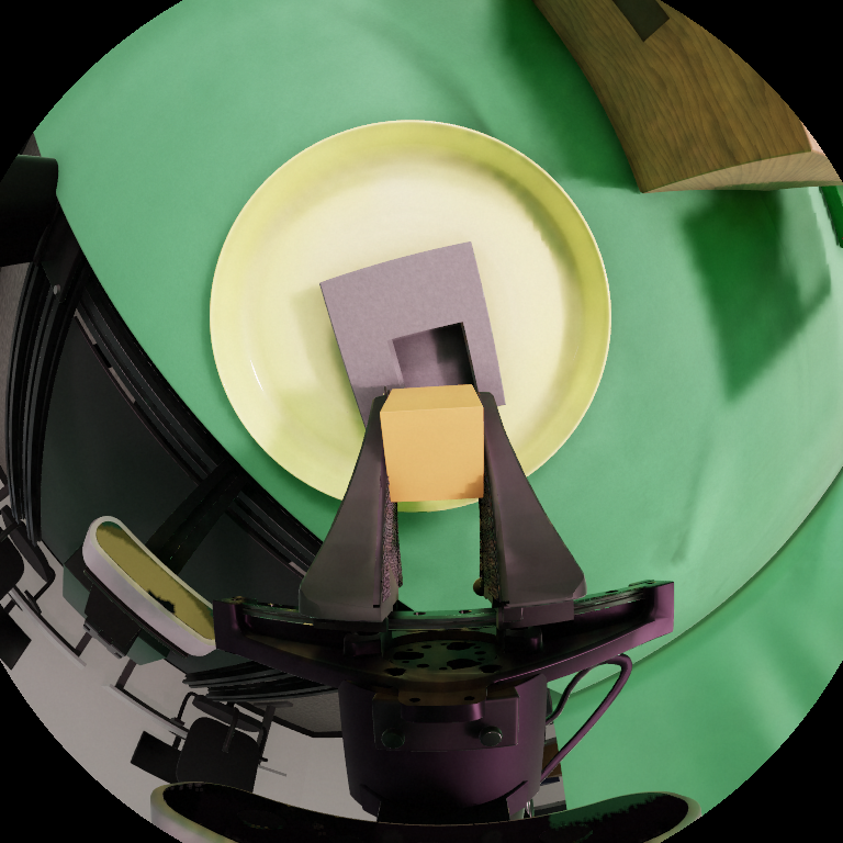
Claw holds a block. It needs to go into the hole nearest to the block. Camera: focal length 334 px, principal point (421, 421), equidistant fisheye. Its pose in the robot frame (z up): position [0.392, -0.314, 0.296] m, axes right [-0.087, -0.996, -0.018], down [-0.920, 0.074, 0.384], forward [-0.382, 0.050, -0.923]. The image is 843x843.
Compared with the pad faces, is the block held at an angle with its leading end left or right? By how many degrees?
Right, 0.3°

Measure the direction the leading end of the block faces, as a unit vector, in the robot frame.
[-0.07, -0.01, -1.00]

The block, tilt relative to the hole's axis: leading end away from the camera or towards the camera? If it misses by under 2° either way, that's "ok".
Away

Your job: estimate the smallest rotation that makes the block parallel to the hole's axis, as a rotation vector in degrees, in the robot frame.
[1, -4, 0]

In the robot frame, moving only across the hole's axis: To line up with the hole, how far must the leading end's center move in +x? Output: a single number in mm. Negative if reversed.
19

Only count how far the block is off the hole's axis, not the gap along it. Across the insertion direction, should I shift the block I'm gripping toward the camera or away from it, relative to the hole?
I should shift it toward the camera.

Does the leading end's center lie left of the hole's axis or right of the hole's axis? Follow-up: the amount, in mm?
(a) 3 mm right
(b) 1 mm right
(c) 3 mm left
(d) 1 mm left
d

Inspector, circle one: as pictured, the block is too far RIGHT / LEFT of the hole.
Left

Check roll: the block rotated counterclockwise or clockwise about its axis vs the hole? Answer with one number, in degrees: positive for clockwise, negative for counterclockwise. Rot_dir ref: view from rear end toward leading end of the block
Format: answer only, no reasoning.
10.1

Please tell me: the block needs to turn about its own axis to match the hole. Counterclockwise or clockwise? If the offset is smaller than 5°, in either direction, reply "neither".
Counterclockwise

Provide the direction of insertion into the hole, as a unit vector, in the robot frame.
[0.00, 0.00, -1.00]

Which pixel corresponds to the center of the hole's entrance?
(434, 368)

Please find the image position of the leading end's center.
(434, 425)

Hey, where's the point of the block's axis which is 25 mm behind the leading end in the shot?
(434, 451)

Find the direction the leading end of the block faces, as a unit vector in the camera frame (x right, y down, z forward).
[0.04, -0.32, 0.95]

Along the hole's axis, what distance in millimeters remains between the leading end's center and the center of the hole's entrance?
Can't tell exactly when looking along the axis: probably 3 to 17 mm. A look from the side would settle it.

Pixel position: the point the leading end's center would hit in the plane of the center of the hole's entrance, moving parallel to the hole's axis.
(433, 411)

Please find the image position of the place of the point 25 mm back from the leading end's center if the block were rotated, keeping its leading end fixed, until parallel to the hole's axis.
(435, 456)
